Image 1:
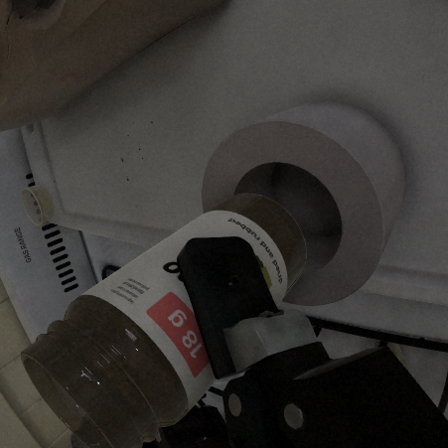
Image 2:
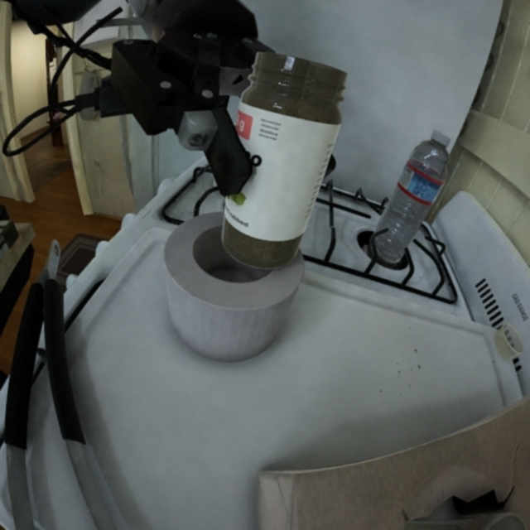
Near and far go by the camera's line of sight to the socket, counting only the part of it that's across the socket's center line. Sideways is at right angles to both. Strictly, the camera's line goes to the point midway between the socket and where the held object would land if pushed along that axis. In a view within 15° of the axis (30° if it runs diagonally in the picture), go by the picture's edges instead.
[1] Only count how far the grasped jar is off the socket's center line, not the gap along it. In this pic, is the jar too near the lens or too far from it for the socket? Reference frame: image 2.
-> Too far

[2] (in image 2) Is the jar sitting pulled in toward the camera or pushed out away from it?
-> Pushed out away from the camera, 8 mm.

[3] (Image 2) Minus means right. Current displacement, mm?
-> -13 mm

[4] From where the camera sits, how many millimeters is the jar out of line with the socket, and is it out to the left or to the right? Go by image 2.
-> 13 mm, to the right

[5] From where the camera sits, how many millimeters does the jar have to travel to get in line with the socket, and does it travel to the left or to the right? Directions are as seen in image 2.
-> 13 mm, to the left
